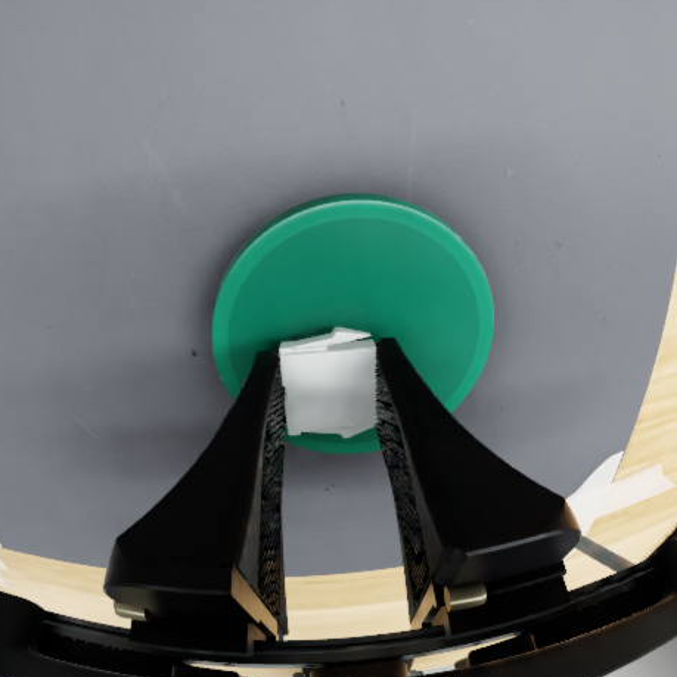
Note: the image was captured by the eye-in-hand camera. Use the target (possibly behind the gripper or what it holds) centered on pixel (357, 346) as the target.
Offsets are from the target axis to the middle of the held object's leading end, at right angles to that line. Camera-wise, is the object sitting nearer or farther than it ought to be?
farther
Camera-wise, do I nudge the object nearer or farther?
nearer
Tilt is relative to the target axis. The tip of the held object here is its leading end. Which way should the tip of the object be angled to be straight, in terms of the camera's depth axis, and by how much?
Toward the camera, 14°
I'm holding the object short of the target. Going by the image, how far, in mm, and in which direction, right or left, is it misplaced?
9.4 mm, left
